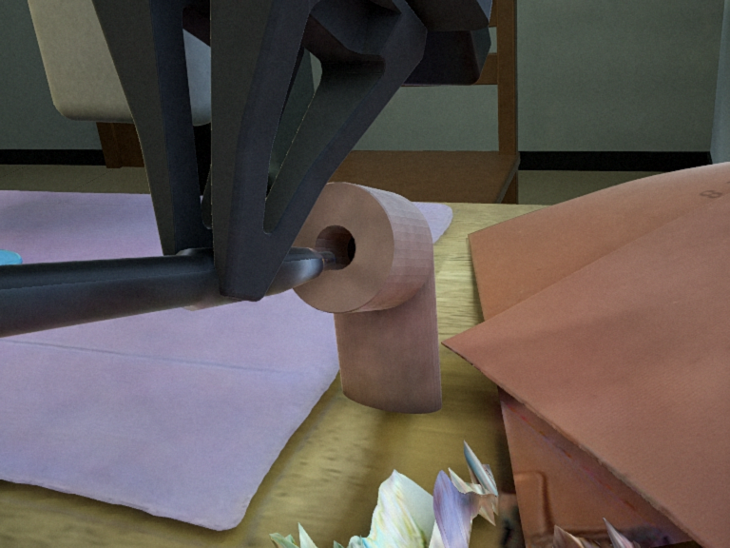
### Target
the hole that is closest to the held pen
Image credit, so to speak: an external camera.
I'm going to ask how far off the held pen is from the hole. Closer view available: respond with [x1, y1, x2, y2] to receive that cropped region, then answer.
[260, 200, 400, 340]
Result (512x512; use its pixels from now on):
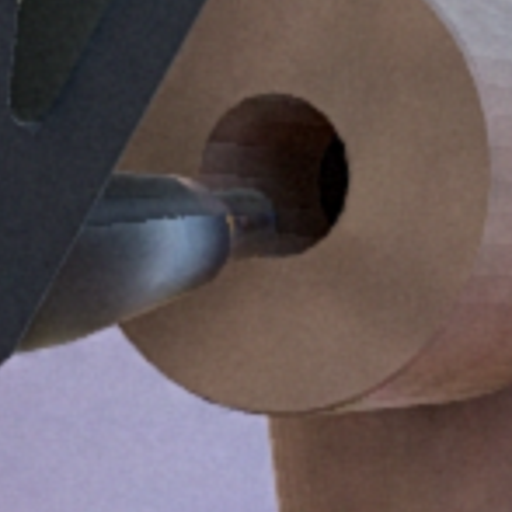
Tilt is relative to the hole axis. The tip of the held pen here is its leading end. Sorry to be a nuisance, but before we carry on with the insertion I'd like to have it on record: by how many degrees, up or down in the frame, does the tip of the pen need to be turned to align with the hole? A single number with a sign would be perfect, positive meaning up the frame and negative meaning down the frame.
-4°
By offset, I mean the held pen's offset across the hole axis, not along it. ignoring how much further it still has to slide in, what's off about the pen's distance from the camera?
it's too far
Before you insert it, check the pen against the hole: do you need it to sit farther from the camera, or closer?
Closer
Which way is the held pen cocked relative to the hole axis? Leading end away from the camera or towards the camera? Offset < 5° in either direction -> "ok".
ok
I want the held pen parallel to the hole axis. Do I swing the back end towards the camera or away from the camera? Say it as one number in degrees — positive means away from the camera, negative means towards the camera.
3
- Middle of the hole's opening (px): [273, 175]
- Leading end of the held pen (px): [246, 223]
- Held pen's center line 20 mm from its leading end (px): [121, 237]
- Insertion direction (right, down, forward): [0.44, 0.00, 0.90]
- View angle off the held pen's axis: 27°
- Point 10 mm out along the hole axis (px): [210, 171]
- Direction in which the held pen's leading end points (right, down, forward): [0.40, -0.07, 0.91]
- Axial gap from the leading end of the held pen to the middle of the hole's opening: 2.5 mm
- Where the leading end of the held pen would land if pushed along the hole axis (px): [261, 223]
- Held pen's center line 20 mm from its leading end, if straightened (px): [110, 219]
